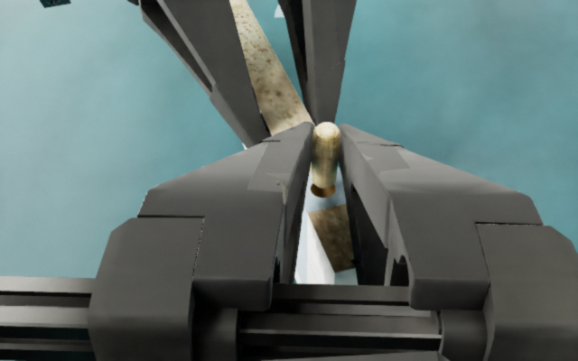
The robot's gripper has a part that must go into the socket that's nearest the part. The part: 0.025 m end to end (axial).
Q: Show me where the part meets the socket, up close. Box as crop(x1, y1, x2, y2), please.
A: crop(240, 60, 400, 220)
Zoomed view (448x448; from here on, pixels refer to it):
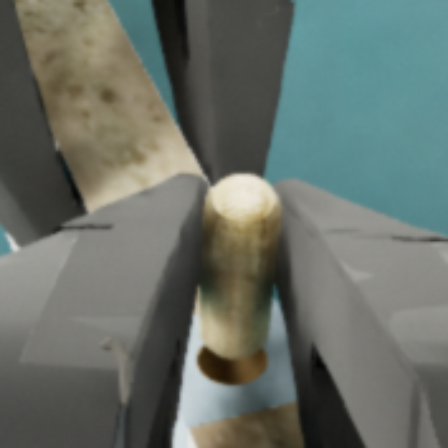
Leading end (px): (233, 336)
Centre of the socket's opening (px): (232, 360)
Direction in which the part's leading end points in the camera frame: [0.01, 0.57, 0.82]
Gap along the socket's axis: 1.8 mm
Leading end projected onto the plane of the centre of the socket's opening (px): (233, 347)
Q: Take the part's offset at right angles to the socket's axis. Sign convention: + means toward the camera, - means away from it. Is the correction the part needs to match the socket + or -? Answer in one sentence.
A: The correction is +.
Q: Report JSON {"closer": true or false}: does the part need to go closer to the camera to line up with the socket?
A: {"closer": true}
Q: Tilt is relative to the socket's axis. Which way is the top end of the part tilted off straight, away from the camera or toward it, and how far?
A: Toward the camera, 12 degrees
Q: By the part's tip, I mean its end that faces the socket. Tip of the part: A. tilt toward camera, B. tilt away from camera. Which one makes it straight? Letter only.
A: A
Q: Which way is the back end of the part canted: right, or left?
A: It's canted right.
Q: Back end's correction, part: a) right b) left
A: b
